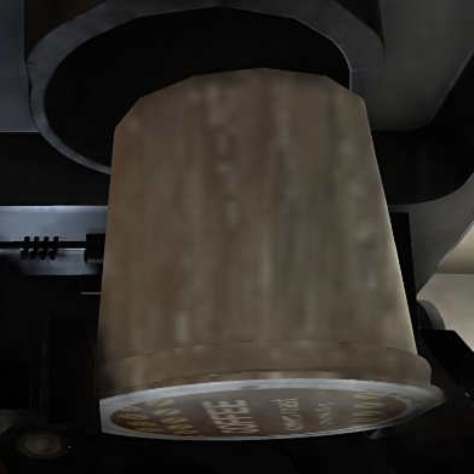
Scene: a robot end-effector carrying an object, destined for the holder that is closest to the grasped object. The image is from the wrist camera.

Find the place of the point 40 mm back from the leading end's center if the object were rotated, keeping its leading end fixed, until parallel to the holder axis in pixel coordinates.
x=261, y=374
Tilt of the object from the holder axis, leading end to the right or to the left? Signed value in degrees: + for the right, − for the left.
2
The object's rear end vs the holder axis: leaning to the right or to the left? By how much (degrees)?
Left, 2°
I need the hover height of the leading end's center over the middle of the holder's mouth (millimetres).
6.1 mm
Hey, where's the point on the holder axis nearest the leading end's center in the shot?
x=196, y=133
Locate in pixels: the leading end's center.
x=238, y=122
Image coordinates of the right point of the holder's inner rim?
x=348, y=80
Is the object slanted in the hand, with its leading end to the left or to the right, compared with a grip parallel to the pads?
Left
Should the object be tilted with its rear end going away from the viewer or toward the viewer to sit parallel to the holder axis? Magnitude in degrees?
Toward, 8°
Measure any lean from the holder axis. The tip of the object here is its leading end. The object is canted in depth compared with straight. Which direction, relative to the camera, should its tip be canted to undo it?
Away from the camera
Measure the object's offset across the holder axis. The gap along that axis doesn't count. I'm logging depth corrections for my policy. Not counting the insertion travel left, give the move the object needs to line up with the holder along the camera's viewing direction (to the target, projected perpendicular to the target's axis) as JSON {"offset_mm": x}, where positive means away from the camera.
{"offset_mm": 1.7}
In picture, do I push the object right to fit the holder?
No
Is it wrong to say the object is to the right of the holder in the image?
No
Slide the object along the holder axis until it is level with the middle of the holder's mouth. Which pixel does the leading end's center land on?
x=235, y=88
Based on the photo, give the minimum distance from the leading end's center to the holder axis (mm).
6.5 mm
